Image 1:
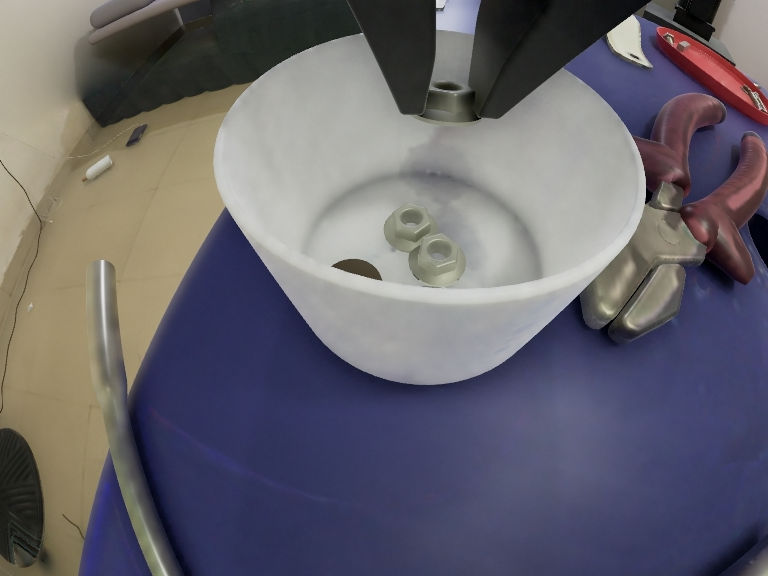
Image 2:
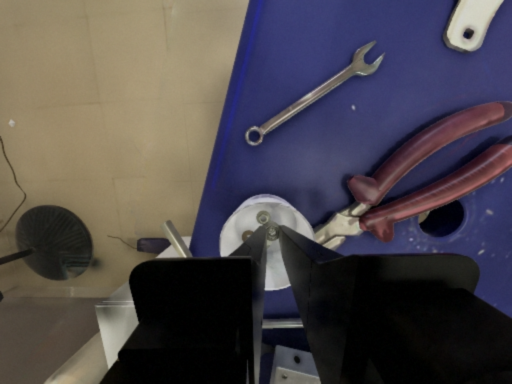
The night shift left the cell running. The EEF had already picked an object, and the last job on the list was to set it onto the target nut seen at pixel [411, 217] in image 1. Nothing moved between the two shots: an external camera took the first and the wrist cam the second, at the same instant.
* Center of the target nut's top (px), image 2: (263, 219)
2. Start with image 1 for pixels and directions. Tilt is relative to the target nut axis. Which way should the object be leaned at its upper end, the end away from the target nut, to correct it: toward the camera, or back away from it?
Toward the camera
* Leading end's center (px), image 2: (271, 231)
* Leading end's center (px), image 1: (445, 113)
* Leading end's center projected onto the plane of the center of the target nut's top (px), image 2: (269, 218)
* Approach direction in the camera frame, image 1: [0.04, 0.47, 0.88]
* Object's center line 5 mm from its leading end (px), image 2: (272, 232)
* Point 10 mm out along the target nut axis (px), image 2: (263, 223)
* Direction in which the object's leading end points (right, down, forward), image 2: [0.01, 0.09, 1.00]
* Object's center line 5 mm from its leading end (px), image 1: (447, 88)
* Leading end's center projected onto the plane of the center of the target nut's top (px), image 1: (434, 213)
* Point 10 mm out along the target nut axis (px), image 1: (412, 188)
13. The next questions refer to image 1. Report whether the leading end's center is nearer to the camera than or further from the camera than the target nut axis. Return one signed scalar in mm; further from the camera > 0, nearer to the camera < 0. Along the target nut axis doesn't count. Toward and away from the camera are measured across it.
1.9
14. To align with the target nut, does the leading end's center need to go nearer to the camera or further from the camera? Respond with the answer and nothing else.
Nearer
